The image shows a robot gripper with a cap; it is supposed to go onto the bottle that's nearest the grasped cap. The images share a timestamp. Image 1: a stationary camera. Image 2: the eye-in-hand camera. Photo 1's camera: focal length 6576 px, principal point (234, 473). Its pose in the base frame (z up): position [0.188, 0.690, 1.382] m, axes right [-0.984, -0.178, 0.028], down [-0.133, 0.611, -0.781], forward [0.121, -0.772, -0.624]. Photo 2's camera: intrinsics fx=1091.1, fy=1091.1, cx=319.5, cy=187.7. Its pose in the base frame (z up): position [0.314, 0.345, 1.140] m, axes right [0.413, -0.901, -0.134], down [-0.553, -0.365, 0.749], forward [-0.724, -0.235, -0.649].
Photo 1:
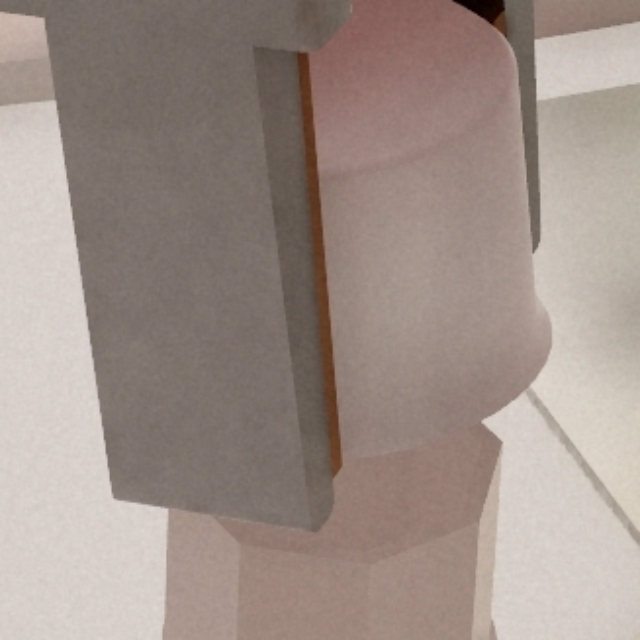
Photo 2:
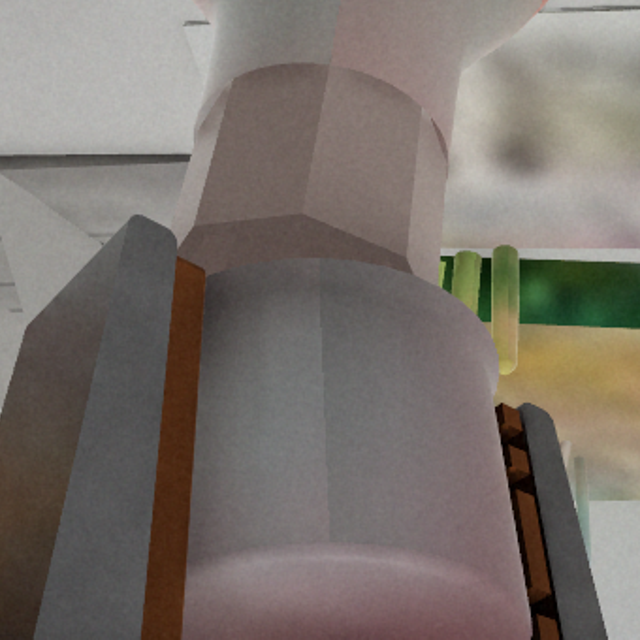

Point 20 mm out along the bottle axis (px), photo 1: (348, 234)
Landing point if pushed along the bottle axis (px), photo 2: (319, 305)
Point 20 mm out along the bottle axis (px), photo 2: (254, 520)
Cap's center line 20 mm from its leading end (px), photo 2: (313, 627)
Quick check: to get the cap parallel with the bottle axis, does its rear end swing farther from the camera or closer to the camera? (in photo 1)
Closer
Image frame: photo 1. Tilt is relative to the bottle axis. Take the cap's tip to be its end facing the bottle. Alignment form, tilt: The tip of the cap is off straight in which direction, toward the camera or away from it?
The tip is off straight by 8° toward the camera.
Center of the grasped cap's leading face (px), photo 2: (306, 387)
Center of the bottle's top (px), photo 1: (337, 457)
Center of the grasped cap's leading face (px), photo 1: (333, 349)
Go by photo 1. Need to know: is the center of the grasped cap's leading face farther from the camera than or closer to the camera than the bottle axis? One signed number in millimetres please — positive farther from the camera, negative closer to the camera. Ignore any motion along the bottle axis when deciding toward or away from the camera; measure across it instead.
2.2
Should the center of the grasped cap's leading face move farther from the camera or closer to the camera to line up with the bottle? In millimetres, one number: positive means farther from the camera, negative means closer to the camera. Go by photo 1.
-2.2
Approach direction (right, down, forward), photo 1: [-0.03, 0.78, 0.62]
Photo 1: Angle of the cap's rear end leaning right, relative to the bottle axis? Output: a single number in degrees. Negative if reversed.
-7
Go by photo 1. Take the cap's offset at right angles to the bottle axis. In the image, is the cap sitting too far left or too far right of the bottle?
Left
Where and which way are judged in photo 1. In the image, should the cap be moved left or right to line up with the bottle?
Right
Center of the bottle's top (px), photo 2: (294, 303)
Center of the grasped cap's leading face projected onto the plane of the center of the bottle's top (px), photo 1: (328, 438)
